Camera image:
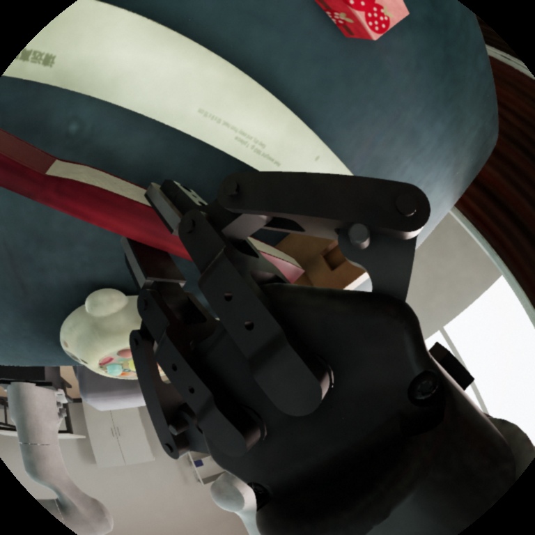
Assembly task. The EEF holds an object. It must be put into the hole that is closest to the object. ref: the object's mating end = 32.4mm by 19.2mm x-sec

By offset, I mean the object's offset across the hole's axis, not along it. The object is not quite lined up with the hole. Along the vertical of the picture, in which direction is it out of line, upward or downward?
Upward

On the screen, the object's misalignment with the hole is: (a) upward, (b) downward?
(a) upward

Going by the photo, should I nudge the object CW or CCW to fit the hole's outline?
Nudge it 8° CW.

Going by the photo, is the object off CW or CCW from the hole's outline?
It's off 8° CCW.

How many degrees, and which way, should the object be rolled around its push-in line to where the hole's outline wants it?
8° clockwise.

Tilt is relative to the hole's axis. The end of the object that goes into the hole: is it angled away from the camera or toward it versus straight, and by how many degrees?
Away from the camera, 2°

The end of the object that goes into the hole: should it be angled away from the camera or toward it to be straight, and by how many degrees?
Toward the camera, 2°
